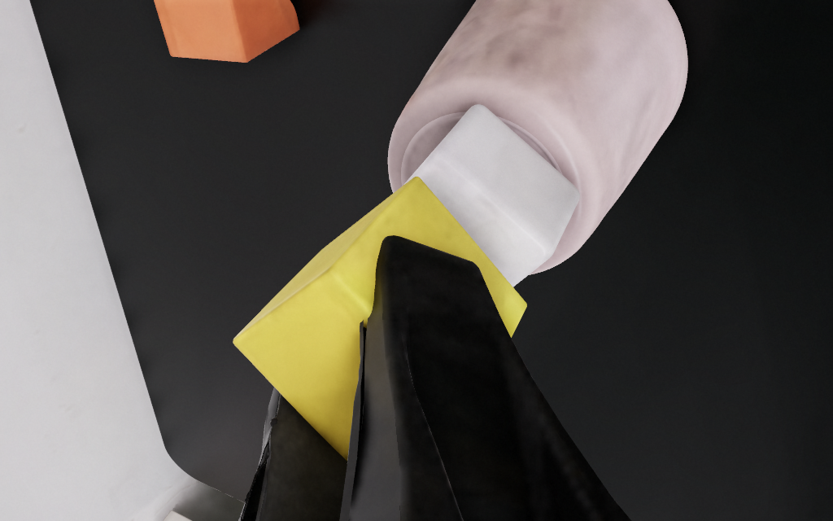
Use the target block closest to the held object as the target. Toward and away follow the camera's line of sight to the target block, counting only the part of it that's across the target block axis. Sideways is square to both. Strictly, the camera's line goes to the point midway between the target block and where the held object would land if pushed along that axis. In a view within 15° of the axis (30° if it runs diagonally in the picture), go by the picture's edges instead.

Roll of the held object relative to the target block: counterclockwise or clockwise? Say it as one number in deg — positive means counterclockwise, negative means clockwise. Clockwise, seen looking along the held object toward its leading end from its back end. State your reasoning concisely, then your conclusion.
Across its leading end, its midline runs from (366, 213) to (474, 334)
Matched to the target block, that would run from (359, 220) to (482, 328)
So it's rolled about 9° clockwise
Answer: -9

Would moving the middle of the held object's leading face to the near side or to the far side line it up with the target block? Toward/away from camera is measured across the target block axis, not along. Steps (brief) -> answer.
Leading end at (421, 275), target block at (449, 248)
Gap along the axis ≈ 8.0 mm
Pushed straight on, it lands at (435, 254)
Its miss has a component of 12.8 px to the far side
Scale that way ≈ 3.38 px/mm
Offset = 12.8 / 3.38 = 3.8 mm
Answer: near side

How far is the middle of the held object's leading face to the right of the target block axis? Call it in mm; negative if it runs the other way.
-1.7

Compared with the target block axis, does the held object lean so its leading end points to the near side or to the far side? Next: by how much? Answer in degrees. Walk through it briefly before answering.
Leading end at (421, 275)
30 mm back along its center line: (353, 366)
If it were straight, that would be at (354, 371)
The difference has a component of 3.2 px to the near side
At about 3.26 px/mm, that's 3.2 / 3.26 = 1.0 mm
Its back end leans asin(1.0 / 30) = 2° that way, so its leading end points to the far side
Answer: 2 degrees to the far side

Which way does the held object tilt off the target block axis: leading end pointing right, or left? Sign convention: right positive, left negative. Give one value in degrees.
1

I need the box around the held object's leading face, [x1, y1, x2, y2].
[321, 172, 532, 359]

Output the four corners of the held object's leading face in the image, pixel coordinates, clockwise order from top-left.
(321, 248), (418, 172), (532, 304), (423, 359)

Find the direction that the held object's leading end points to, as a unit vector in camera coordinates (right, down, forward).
[0.41, -0.53, 0.74]

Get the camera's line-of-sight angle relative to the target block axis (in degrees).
42

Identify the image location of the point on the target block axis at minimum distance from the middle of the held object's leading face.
(435, 269)
